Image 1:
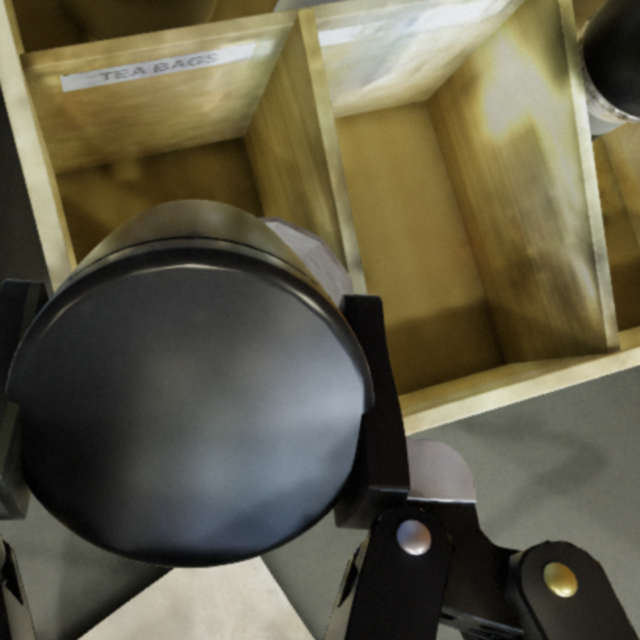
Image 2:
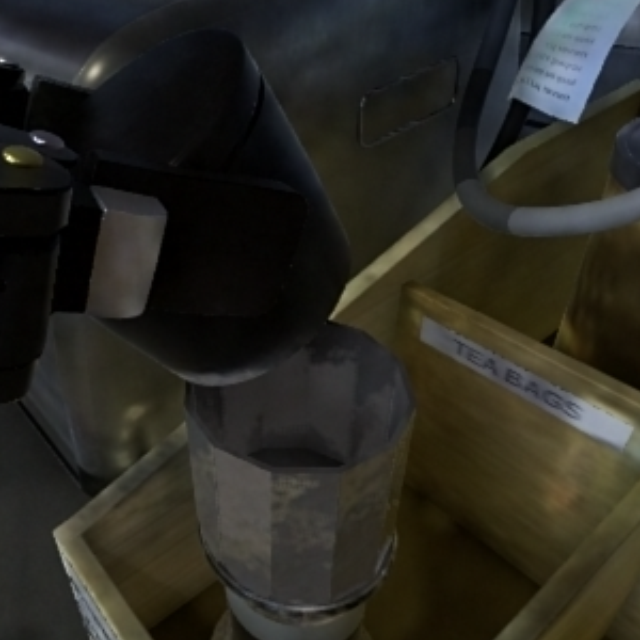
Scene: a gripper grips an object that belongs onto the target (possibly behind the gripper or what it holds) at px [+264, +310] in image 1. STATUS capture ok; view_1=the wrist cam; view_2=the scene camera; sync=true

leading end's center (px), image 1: [194, 305]
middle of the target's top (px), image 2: [294, 383]
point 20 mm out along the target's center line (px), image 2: [295, 311]
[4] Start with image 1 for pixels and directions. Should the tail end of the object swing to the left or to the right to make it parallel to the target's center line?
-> right
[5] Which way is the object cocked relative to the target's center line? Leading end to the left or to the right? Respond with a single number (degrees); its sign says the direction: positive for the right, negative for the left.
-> 5
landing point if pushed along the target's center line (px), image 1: [189, 313]
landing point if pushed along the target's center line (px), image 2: [251, 335]
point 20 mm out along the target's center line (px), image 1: [282, 297]
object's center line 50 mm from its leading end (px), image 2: [113, 139]
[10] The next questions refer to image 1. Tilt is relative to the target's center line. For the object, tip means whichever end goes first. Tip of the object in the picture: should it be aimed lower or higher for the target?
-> lower
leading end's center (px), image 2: [249, 294]
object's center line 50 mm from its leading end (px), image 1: [194, 421]
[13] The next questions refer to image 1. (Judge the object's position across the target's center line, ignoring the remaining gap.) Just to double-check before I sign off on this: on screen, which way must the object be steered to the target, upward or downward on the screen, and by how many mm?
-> Upward, 1 mm
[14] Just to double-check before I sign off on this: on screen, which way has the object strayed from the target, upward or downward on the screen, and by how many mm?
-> Downward, 1 mm
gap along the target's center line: 13 mm
